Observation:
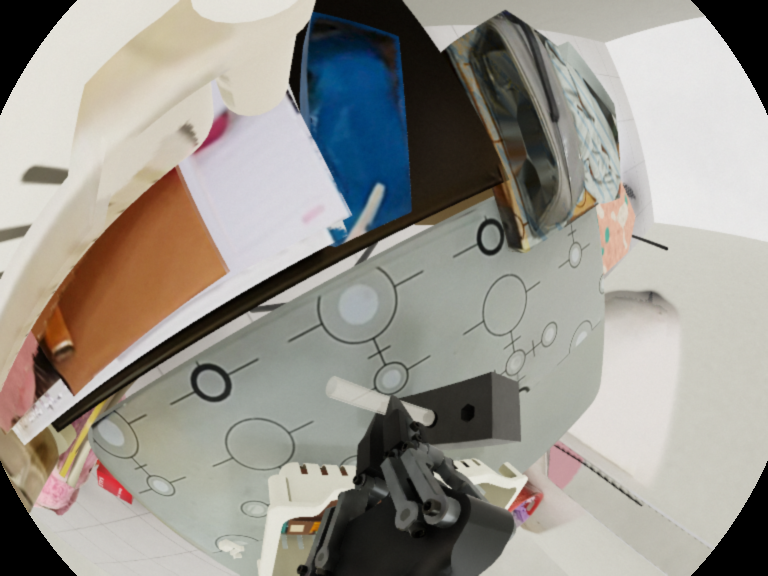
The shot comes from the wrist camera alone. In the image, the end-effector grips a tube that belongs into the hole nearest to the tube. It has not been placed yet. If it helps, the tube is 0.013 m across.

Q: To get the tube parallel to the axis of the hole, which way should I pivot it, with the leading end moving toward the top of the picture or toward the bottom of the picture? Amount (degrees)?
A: 2° up
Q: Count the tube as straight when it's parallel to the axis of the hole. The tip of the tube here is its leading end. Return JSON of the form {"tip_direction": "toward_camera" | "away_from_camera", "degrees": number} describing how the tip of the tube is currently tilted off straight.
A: {"tip_direction": "away_from_camera", "degrees": 9}
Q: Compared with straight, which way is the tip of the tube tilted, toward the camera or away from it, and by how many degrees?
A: Away from the camera, 9°
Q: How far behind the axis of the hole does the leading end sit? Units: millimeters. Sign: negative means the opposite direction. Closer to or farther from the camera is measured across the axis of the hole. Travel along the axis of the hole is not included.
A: 2
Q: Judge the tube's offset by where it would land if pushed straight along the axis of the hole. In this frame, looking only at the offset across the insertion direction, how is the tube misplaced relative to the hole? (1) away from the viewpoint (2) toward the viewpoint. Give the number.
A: 1
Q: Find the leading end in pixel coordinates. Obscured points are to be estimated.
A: (427, 418)
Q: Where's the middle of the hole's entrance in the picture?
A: (431, 419)
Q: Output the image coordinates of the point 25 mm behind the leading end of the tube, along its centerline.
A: (405, 411)
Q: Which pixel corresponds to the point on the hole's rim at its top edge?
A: (433, 410)
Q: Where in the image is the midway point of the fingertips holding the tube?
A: (390, 403)
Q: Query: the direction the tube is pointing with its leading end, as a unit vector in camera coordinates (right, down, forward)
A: [0.72, 0.48, 0.51]
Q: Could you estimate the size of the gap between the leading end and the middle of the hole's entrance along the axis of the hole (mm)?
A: 2
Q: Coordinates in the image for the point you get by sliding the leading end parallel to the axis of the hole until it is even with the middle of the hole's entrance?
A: (429, 418)
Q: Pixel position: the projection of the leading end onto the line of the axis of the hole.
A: (429, 419)
